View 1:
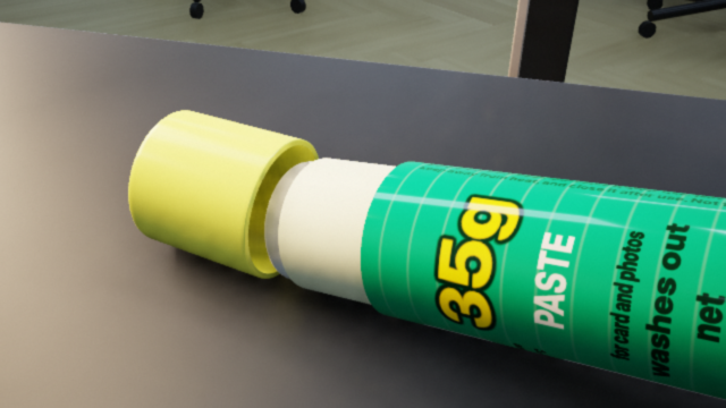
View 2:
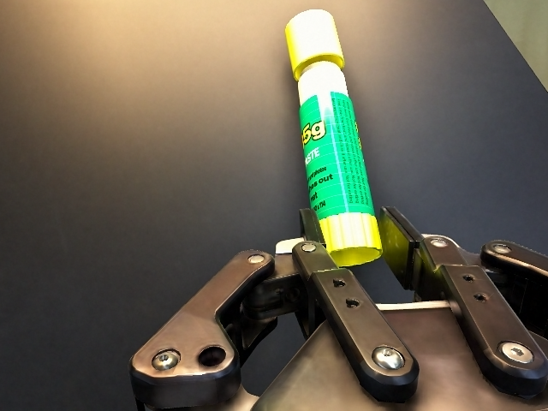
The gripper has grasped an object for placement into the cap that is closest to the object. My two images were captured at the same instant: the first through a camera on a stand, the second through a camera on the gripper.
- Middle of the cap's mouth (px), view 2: x=318, y=70
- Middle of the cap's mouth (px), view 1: x=286, y=209
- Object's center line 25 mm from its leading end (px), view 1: x=405, y=239
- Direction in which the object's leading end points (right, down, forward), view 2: [-0.07, -0.90, 0.43]

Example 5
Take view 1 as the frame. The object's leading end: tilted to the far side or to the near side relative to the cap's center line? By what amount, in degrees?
11° to the far side

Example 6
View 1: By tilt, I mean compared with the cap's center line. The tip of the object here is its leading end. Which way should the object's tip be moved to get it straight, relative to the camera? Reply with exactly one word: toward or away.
toward

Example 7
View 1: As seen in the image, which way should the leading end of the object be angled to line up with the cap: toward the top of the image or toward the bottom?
top

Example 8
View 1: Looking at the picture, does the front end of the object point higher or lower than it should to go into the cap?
lower
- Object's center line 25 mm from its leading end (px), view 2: x=325, y=110

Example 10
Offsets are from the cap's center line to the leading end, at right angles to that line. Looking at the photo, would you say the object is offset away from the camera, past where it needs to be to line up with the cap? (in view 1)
Yes

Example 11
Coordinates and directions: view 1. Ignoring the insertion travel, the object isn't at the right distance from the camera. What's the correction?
Bring it closer to the camera.
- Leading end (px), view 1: x=301, y=220
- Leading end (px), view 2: x=320, y=77

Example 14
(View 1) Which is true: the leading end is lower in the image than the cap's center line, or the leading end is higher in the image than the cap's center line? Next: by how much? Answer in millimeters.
1 mm lower
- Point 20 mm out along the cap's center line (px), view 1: x=372, y=236
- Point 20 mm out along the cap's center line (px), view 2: x=325, y=100
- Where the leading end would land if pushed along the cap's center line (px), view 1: x=286, y=215
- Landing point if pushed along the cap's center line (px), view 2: x=318, y=71

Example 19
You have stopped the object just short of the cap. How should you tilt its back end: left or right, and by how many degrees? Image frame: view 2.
Right, 3°

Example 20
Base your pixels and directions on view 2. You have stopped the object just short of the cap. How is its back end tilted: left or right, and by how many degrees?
Left, 3°
